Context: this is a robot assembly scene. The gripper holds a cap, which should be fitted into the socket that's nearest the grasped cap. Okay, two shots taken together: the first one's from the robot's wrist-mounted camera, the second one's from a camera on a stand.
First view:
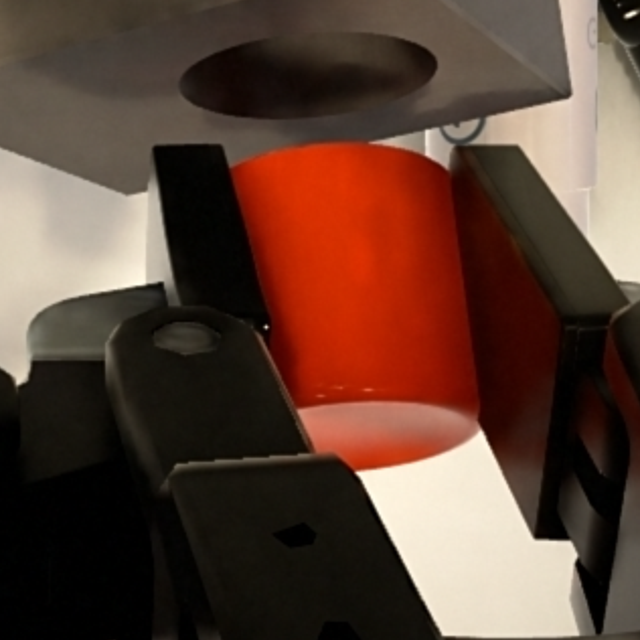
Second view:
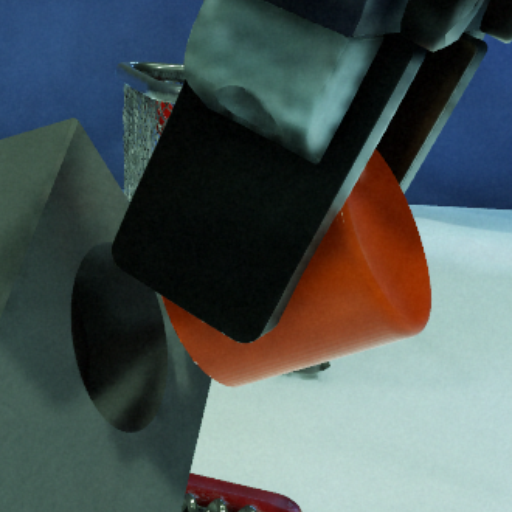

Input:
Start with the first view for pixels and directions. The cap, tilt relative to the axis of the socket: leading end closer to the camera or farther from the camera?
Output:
Farther

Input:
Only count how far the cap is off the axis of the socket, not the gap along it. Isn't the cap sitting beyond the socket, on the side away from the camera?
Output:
No

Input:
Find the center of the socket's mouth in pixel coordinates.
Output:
[307, 78]

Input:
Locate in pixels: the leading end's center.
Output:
[323, 199]

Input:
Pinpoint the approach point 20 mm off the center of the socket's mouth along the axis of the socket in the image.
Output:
[323, 258]

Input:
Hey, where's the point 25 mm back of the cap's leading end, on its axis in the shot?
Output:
[347, 437]

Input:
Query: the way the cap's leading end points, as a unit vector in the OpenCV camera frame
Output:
[-0.05, -0.88, 0.48]

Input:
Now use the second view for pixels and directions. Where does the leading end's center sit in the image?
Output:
[208, 291]

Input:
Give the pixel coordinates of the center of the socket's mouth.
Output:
[122, 336]

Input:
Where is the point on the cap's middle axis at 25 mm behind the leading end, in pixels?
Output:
[386, 231]

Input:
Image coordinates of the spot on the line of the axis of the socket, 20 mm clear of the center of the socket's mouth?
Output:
[252, 316]

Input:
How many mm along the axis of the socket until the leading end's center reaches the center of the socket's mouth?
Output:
14.8 mm

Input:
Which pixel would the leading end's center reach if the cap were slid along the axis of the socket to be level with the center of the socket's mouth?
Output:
[114, 308]

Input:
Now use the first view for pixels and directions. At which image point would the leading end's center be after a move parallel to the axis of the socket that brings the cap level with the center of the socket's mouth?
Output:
[311, 64]
